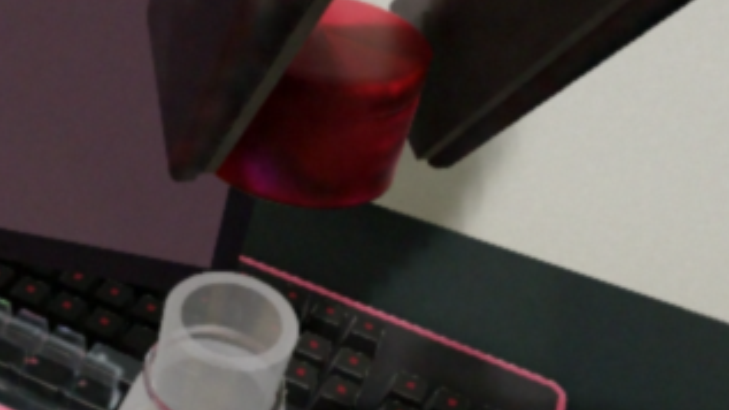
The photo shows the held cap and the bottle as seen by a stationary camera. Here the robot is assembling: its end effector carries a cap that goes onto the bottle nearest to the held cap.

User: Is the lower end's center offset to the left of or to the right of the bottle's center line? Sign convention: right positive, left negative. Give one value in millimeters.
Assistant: +2.4

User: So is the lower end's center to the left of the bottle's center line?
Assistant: no

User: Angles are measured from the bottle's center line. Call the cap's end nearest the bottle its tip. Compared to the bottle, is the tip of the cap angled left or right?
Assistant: Right.

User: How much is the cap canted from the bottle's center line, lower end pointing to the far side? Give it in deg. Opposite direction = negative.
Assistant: -3

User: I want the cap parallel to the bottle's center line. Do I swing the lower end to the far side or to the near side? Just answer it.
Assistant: far side

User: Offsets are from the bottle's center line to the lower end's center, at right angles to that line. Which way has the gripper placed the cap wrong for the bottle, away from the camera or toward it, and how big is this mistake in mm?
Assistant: Away from the camera, 2.0 mm.

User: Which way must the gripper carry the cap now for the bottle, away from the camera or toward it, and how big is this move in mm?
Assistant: Toward the camera, 2.0 mm.
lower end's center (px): (296, 152)
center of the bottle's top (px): (231, 318)
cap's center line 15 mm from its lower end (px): (319, 52)
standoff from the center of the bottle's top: 34.8 mm
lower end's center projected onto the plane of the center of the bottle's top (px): (246, 314)
